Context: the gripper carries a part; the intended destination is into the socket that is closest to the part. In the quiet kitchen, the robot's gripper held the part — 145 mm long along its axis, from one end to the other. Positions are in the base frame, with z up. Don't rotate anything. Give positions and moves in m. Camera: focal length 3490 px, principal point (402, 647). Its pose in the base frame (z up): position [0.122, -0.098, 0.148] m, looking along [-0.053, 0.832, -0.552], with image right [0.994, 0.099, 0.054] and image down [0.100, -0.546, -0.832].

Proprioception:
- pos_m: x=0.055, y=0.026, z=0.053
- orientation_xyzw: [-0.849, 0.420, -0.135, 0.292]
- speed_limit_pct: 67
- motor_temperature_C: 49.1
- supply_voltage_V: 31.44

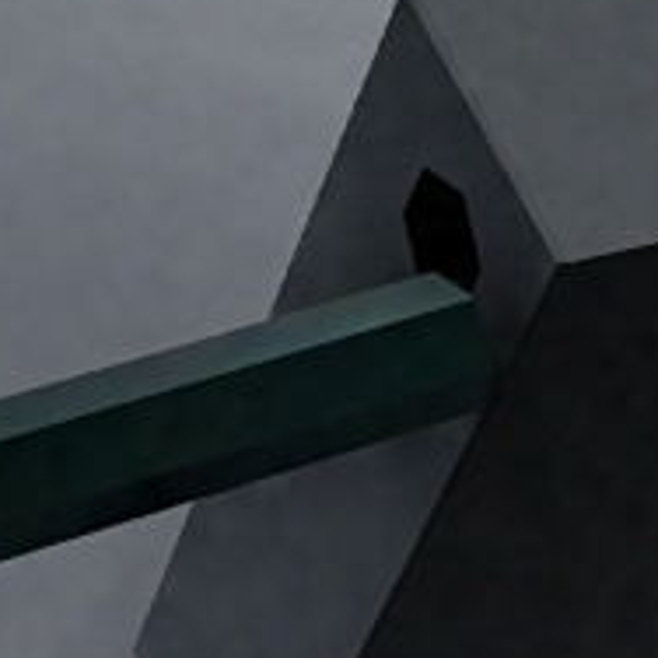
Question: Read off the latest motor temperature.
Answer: 49.1 C

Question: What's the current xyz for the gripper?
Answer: x=0.055, y=0.026, z=0.053
